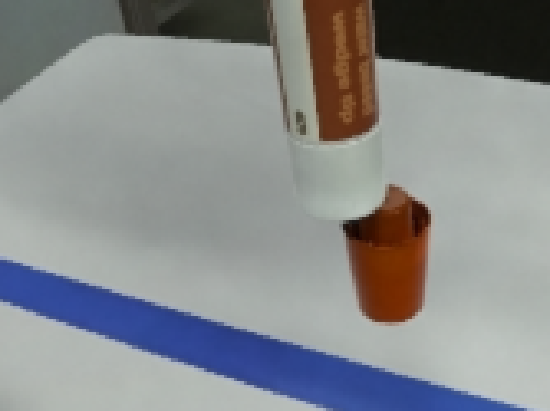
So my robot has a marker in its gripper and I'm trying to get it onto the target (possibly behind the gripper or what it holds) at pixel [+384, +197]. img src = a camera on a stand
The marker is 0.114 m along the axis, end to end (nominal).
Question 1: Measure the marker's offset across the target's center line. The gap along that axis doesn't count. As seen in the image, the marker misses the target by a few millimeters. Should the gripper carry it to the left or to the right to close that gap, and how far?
To the right, 8.4 mm
